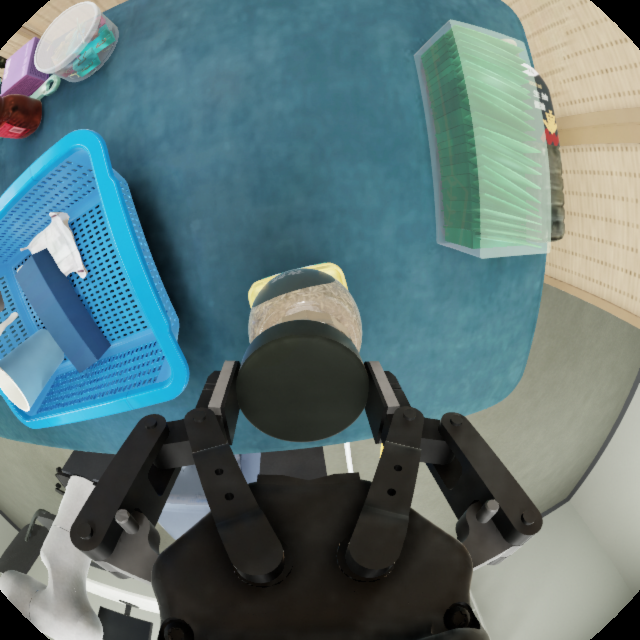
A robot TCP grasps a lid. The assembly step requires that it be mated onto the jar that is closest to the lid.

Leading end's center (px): (301, 374)
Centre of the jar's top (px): (310, 364)
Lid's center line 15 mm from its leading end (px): (302, 391)
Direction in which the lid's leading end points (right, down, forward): [-0.08, -0.39, 0.92]
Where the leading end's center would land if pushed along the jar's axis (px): (300, 357)
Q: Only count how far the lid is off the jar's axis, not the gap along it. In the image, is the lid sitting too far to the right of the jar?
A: No
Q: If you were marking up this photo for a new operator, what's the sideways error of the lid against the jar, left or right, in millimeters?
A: Left, 5.1 mm
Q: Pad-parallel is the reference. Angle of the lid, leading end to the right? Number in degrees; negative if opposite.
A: -0.2
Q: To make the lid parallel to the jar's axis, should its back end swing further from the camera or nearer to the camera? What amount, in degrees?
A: Nearer, 0.5 degrees
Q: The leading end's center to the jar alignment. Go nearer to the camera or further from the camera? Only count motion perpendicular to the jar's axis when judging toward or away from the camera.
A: Further
